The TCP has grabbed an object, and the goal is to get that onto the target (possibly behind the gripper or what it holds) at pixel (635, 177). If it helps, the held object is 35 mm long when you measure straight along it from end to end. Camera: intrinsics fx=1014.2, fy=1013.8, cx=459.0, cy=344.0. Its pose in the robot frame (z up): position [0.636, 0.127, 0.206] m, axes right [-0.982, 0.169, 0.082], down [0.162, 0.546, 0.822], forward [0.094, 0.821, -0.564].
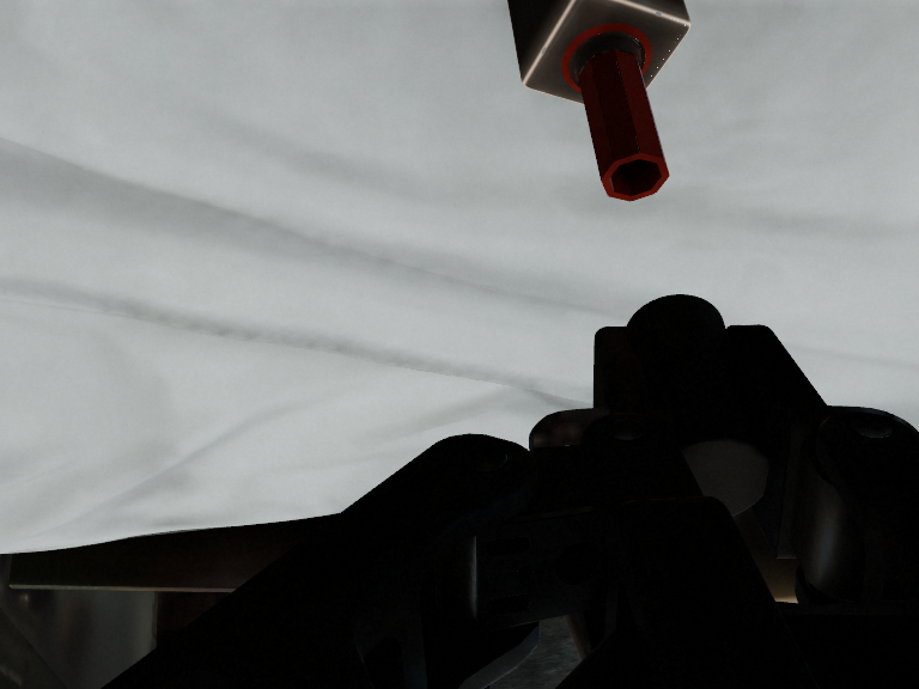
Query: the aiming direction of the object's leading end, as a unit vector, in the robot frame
[-0.04, 0.31, -0.95]
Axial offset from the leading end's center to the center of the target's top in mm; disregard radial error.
32.5 mm
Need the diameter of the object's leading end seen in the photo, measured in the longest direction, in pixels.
101 px
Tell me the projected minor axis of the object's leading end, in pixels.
77 px
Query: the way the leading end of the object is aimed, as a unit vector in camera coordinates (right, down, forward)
[0.01, -0.62, 0.79]
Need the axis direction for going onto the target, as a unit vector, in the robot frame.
[0.00, 0.00, -1.00]
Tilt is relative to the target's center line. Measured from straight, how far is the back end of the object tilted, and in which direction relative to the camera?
18°, toward the camera
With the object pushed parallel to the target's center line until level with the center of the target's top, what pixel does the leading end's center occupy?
(639, 192)
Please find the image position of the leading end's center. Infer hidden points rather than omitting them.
(673, 333)
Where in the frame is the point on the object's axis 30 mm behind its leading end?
(705, 458)
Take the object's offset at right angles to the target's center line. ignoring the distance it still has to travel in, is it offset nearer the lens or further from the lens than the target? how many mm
further from the lens, 4.2 mm
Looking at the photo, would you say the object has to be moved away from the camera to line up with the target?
No
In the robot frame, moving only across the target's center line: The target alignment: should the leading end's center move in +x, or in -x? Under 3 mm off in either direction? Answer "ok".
ok
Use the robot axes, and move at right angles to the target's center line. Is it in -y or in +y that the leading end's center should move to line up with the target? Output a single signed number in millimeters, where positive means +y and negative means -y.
-4.2
